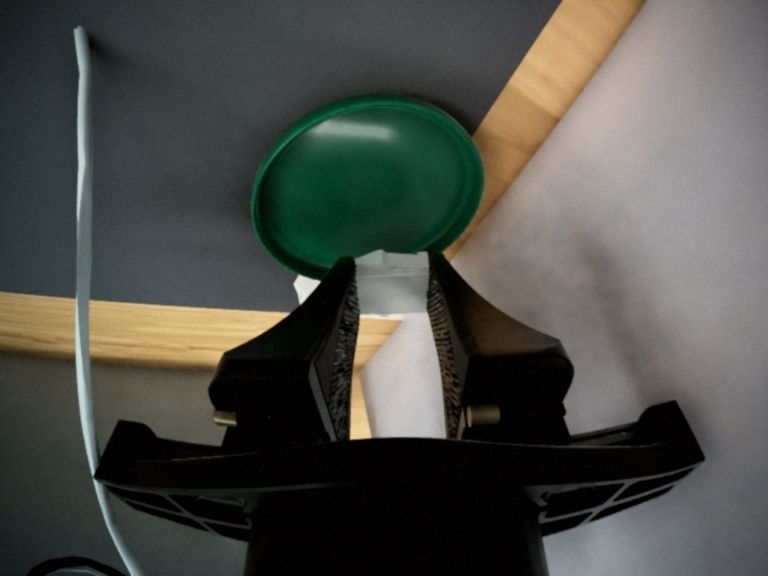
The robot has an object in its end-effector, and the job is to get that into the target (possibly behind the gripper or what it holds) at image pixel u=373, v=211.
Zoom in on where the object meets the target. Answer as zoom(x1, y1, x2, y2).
zoom(180, 20, 540, 380)
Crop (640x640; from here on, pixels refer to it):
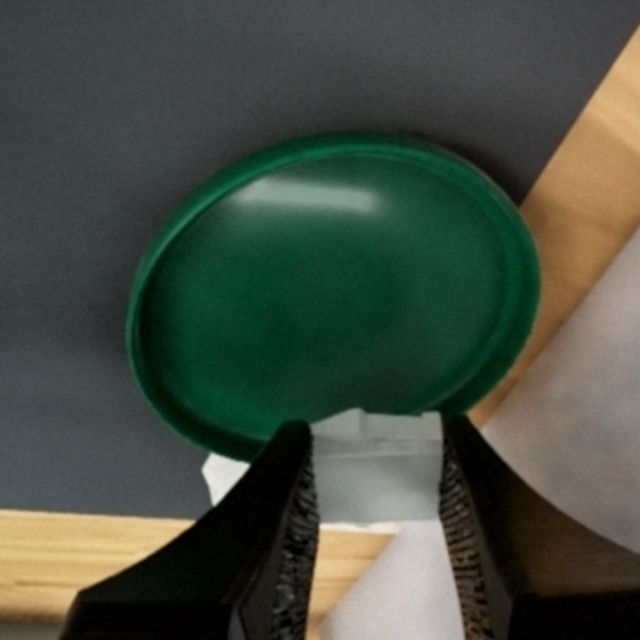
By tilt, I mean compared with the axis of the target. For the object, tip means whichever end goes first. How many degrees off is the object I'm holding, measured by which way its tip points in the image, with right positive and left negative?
11°
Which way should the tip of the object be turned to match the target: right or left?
Left
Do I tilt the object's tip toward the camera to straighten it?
Yes.
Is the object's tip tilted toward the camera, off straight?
No.
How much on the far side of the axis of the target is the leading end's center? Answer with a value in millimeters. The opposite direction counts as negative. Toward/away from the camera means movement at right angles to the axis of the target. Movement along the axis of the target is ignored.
19
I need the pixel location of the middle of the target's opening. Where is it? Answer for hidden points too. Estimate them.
x=344, y=340
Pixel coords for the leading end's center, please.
x=375, y=457
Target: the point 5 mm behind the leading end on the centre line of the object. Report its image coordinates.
x=375, y=475
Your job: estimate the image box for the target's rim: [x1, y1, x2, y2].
[136, 154, 535, 465]
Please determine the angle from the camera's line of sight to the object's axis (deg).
48°
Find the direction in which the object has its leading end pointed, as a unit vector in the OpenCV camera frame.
[-0.01, -0.76, 0.64]
